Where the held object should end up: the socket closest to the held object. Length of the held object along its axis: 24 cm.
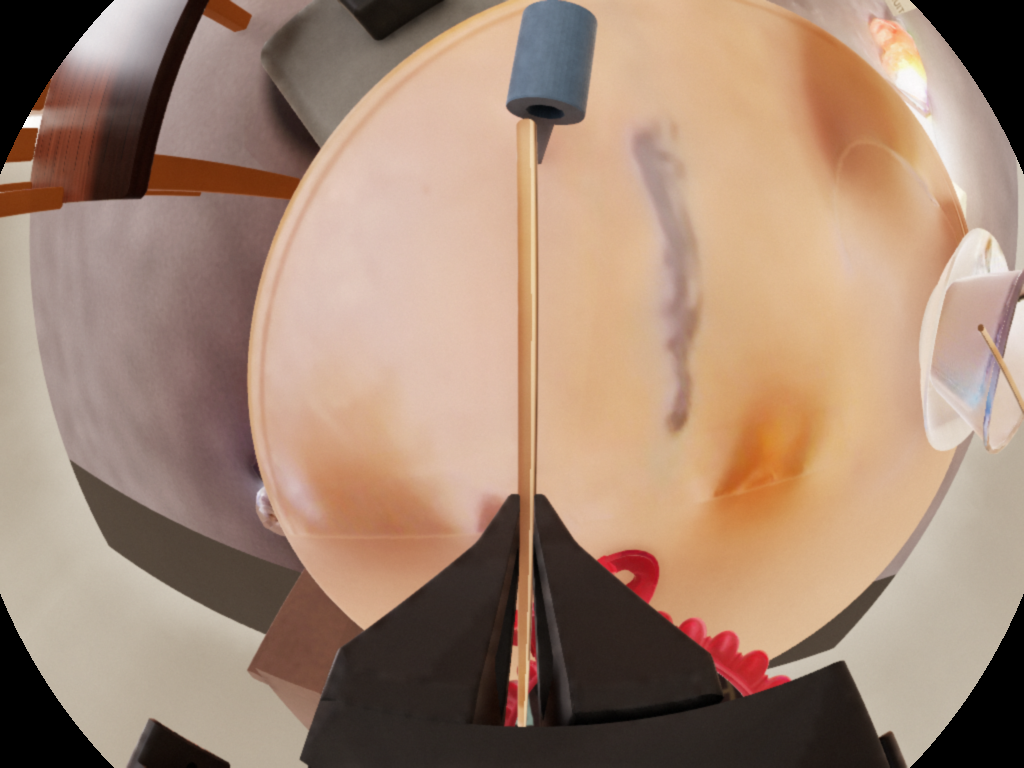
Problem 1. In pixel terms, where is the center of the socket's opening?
(545, 112)
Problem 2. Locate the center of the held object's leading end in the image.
(526, 122)
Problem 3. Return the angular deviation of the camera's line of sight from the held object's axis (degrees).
60 degrees
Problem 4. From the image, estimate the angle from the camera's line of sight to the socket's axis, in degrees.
69 degrees
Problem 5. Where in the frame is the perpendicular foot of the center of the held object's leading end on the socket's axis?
(544, 117)
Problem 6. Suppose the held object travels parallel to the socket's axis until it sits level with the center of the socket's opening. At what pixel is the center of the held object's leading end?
(527, 116)
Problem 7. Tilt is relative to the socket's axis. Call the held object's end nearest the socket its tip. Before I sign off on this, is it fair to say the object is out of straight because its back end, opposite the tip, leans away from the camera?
No
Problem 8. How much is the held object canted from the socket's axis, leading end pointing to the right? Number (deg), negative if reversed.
-8
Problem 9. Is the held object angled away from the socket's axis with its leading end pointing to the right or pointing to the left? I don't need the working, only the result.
left
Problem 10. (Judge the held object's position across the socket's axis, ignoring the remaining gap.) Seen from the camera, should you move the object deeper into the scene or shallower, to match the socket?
Shallower
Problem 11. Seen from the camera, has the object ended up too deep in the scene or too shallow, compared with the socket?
Too deep
